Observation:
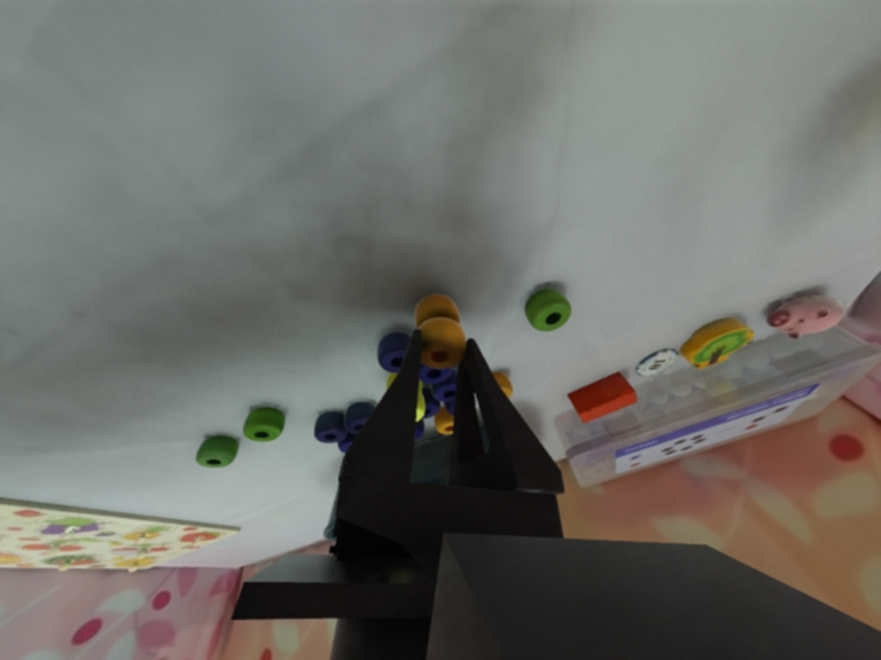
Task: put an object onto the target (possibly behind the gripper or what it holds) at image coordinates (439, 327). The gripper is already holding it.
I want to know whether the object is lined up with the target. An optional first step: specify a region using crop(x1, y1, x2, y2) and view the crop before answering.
crop(370, 270, 490, 390)
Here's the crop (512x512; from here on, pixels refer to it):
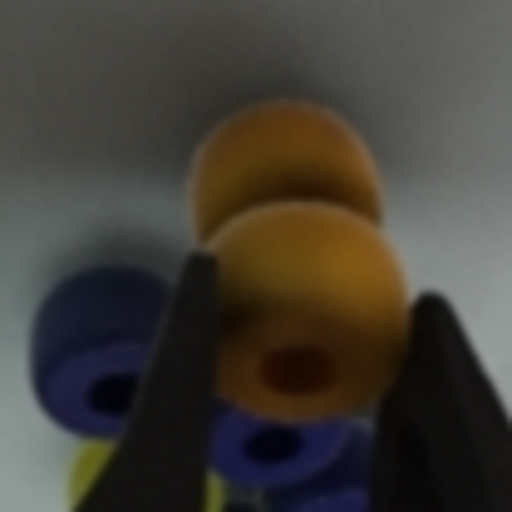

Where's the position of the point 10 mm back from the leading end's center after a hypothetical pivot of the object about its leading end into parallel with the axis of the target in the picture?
(312, 313)

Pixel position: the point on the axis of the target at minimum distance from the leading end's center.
(304, 283)

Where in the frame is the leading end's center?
(300, 261)

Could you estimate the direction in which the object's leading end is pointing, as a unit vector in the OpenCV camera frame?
[0.01, -0.75, 0.66]

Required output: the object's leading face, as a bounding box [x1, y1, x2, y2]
[205, 194, 394, 319]

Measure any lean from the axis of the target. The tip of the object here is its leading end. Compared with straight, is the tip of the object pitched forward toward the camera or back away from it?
The tip is pitched forward toward the camera.

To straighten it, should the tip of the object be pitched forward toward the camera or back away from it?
The tip should be pitched back away from the camera.

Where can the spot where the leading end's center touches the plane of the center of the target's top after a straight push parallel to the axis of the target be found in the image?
(290, 221)

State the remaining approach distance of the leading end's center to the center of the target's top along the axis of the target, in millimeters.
8 mm

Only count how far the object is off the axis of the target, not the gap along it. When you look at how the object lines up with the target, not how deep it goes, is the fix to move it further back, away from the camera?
Yes

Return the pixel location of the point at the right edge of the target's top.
(380, 223)

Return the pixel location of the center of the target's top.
(294, 243)

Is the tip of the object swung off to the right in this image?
Yes.

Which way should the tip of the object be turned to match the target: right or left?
Left

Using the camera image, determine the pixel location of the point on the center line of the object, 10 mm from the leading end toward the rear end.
(299, 318)
